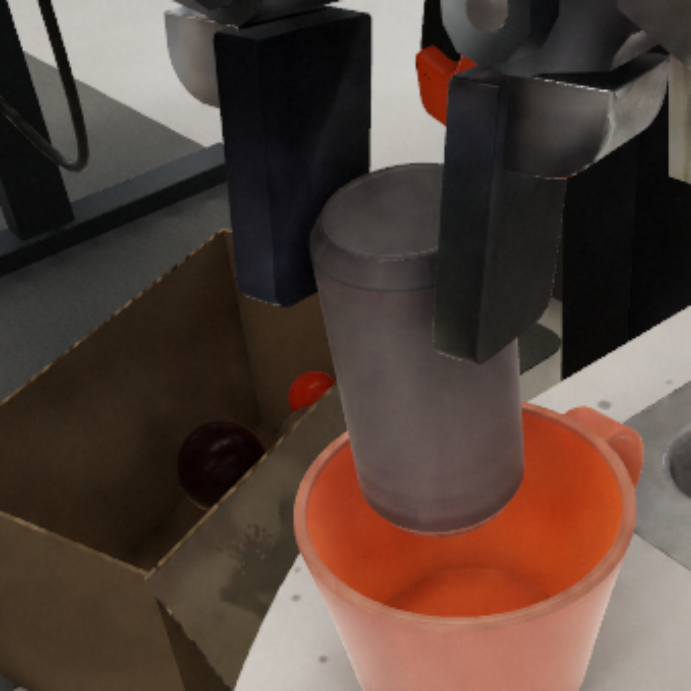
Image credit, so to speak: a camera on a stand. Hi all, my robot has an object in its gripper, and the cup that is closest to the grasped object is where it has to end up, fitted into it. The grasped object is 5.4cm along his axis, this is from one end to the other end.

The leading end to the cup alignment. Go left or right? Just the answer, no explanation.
Right

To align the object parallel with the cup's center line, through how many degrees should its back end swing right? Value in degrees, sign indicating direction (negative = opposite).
+3

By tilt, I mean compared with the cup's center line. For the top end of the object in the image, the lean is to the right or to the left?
left

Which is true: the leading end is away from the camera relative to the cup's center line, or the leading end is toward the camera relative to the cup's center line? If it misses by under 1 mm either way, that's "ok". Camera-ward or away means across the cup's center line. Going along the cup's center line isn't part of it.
ok

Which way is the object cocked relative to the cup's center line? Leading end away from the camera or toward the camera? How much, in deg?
Away, 4 deg

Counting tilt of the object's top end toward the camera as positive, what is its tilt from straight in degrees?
4°
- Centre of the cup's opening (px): (461, 497)
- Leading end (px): (442, 485)
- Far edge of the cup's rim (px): (455, 401)
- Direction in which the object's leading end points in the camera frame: [0.15, 0.68, 0.72]
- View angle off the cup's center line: 48 deg
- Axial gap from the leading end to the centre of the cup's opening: 2.8 mm
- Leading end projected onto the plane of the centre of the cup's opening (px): (443, 497)
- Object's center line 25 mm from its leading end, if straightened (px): (434, 364)
